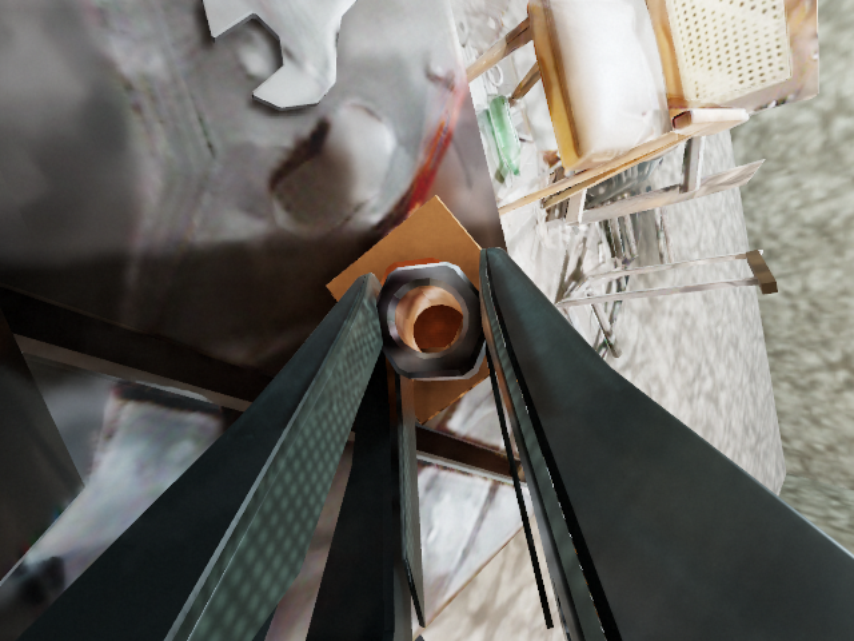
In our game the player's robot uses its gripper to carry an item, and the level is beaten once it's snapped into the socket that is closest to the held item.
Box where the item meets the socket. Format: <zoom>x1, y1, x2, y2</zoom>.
<zoom>330, 210, 580, 460</zoom>
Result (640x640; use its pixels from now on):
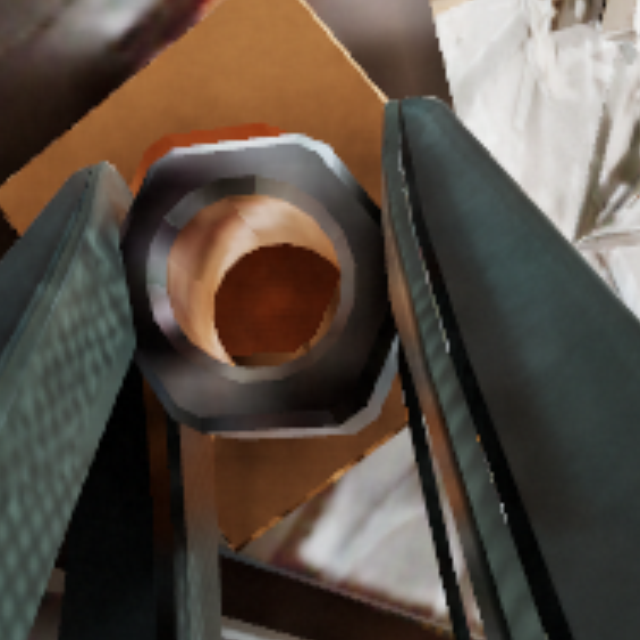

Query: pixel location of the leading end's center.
[285, 316]

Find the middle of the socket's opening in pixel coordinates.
[227, 239]

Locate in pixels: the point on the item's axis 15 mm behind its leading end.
[250, 276]

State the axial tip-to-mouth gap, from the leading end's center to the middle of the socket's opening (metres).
0.007 m

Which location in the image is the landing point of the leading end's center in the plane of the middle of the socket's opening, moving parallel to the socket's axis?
[297, 320]

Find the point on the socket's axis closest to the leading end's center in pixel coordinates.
[209, 227]

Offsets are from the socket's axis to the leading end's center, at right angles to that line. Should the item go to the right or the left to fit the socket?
It should go to the left.

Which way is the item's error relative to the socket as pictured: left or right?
Right

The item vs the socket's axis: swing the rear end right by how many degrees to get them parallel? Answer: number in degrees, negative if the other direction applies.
1

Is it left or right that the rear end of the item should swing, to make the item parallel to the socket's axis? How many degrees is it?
Right, 1 degree

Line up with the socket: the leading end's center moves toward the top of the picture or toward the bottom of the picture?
Up

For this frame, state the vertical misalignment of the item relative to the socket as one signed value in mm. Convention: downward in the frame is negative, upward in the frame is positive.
-8 mm

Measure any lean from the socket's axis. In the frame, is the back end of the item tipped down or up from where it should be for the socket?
up

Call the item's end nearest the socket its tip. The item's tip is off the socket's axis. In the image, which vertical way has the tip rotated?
Down
